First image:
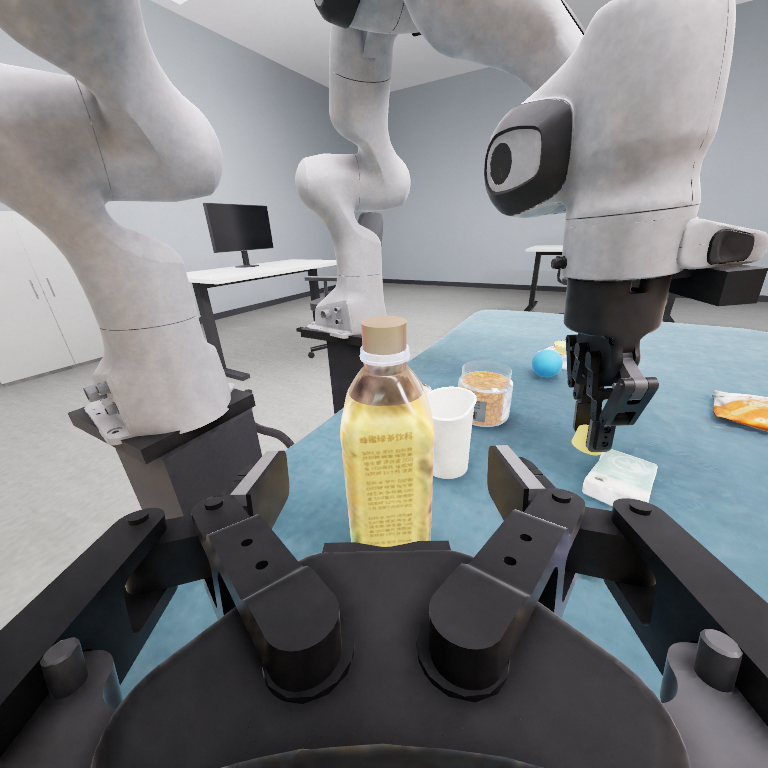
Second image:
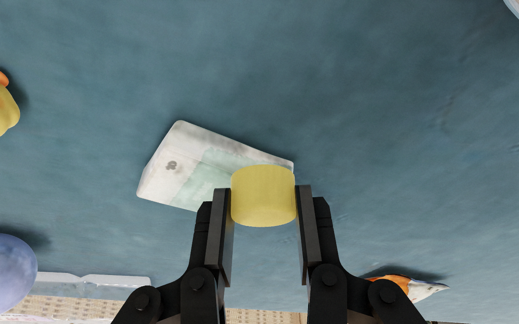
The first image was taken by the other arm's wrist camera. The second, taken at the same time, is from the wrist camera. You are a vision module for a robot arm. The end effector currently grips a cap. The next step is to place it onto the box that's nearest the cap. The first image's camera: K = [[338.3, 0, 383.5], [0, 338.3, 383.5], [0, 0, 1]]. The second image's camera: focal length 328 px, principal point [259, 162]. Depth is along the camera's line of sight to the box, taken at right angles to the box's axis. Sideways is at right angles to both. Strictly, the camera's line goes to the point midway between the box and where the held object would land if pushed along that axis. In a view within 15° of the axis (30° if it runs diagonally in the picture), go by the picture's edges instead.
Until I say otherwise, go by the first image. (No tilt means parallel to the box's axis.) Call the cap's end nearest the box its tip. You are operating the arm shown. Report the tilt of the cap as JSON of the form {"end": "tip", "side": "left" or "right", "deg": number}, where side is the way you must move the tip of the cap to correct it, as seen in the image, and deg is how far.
{"end": "tip", "side": "right", "deg": 9}
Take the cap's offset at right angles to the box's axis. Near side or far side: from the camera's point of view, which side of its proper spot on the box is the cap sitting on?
Far side
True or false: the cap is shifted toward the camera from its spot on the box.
False
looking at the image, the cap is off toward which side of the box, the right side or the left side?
the left side
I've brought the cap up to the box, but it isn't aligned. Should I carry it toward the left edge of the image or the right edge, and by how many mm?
The right edge, 37 mm
